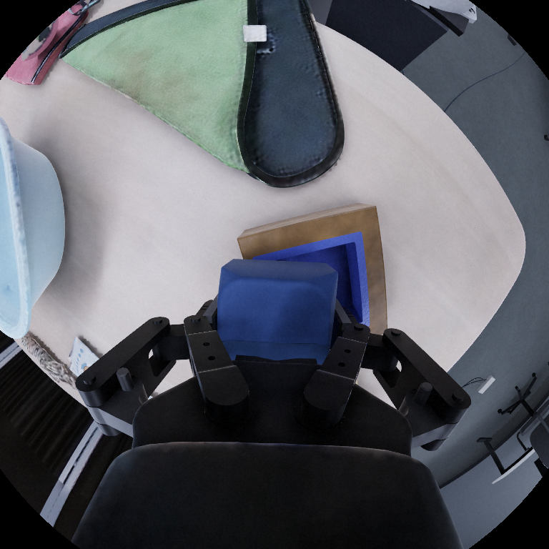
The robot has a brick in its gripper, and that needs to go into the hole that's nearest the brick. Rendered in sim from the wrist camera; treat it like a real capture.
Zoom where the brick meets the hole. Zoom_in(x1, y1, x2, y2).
zoom_in(90, 150, 400, 460)
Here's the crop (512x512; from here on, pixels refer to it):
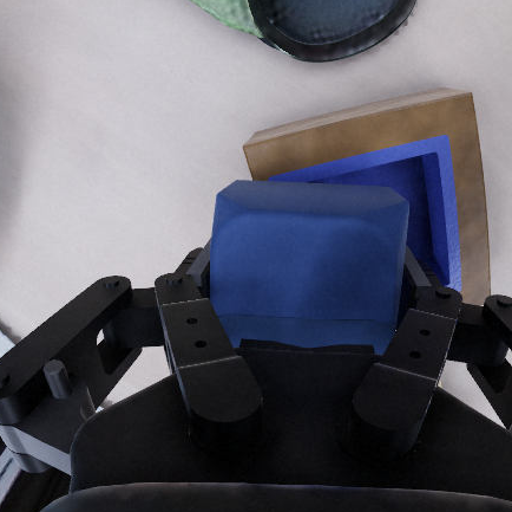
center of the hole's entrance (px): [377, 241]
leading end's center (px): [309, 259]
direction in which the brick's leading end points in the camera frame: [0.02, -0.20, 0.98]
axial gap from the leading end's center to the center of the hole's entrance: 0.0080 m
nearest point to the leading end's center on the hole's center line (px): [380, 249]
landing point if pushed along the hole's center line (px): [309, 251]
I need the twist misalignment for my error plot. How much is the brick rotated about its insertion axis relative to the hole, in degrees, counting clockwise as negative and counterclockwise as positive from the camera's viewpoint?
-17.1°
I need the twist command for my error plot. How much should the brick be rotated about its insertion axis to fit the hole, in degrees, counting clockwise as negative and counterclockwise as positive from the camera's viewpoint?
17.1°
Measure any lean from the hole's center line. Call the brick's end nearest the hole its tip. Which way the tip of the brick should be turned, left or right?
It should be turned to the right.
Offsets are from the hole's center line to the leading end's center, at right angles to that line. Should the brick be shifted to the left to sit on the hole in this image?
No
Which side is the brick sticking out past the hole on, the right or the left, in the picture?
left
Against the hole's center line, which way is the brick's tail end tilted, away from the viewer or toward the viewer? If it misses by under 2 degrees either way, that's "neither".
toward
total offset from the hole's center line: 0.0306 m
